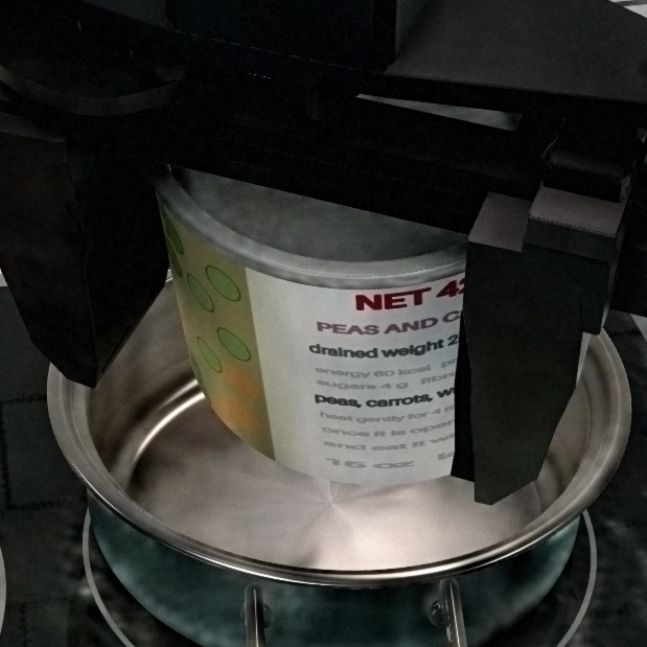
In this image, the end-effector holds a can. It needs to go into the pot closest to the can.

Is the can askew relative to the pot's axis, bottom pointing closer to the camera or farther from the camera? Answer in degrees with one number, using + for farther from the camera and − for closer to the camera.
17
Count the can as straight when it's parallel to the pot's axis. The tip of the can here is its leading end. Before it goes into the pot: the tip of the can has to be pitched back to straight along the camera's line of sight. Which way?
Toward the lens
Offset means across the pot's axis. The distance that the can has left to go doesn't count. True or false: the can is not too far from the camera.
True
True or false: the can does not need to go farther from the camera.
False
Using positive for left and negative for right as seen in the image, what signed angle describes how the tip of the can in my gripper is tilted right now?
-4°
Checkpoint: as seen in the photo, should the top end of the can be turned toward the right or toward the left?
right
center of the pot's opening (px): (338, 373)
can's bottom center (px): (380, 316)
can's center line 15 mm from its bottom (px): (377, 261)
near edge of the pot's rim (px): (324, 568)
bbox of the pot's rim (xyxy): [67, 222, 610, 566]
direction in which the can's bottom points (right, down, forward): [0.10, 0.59, 0.80]
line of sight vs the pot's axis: 51 degrees
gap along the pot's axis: 13.8 mm
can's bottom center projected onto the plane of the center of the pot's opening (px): (376, 380)
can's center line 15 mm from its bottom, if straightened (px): (385, 243)
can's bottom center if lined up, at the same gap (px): (341, 309)
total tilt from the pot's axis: 18 degrees
